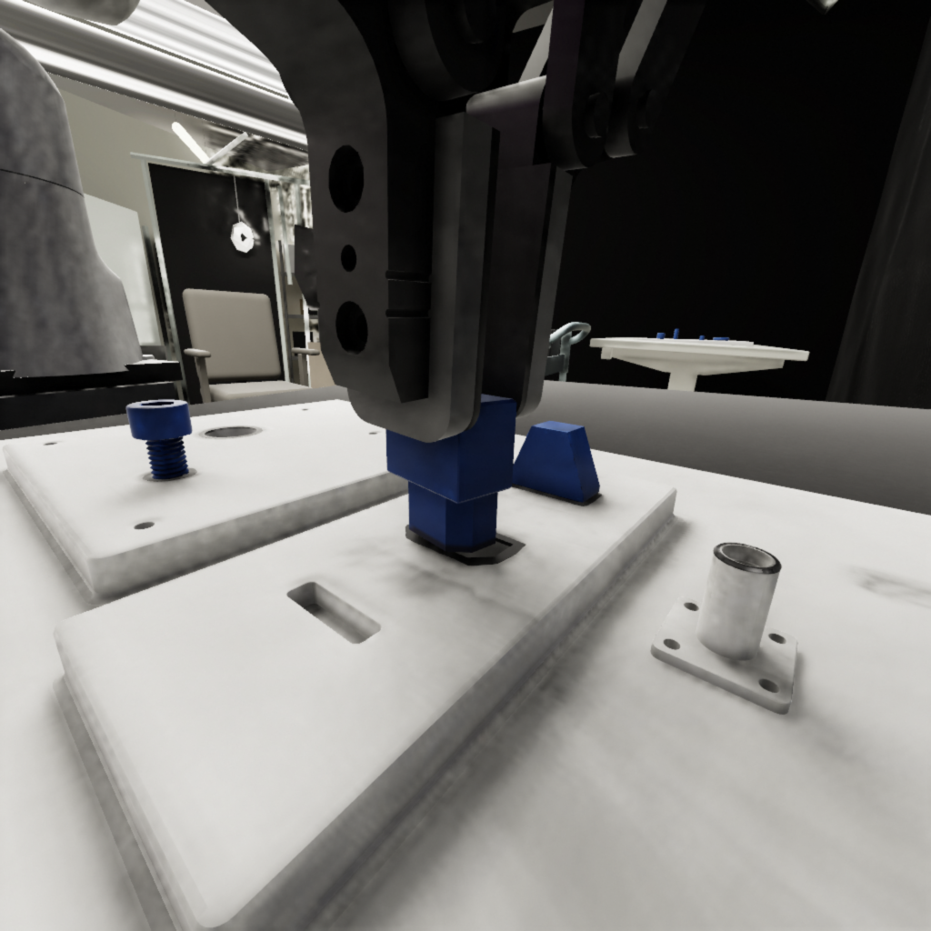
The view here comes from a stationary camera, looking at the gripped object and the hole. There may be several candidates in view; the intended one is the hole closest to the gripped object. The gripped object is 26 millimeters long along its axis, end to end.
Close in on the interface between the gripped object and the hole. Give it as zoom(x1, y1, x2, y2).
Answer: zoom(340, 390, 590, 640)
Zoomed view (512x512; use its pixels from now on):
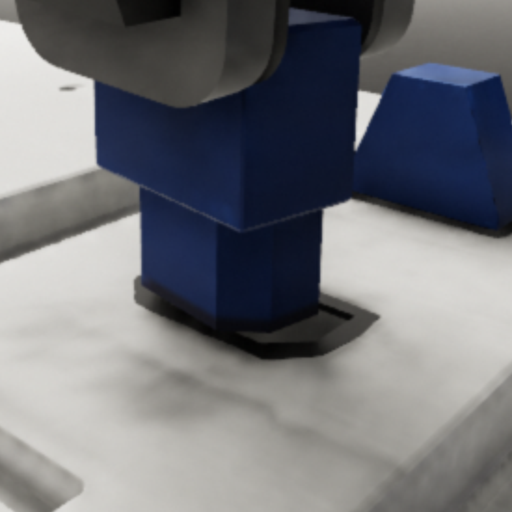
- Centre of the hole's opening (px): (244, 303)
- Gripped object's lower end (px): (216, 292)
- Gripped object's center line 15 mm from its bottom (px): (218, 133)
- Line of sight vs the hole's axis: 63°
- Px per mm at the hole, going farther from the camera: 4.9
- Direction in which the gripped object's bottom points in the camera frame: [-0.02, 0.96, 0.29]
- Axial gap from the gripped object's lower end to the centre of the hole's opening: 2.1 mm
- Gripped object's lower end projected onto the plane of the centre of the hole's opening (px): (216, 313)
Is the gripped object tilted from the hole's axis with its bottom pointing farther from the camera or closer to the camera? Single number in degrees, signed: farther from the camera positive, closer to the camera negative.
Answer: -1
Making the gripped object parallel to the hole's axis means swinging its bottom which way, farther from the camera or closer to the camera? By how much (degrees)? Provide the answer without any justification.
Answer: Farther, 1°
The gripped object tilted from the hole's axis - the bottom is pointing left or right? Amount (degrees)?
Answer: 0°
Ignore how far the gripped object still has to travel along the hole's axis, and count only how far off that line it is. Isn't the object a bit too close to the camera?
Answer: Yes
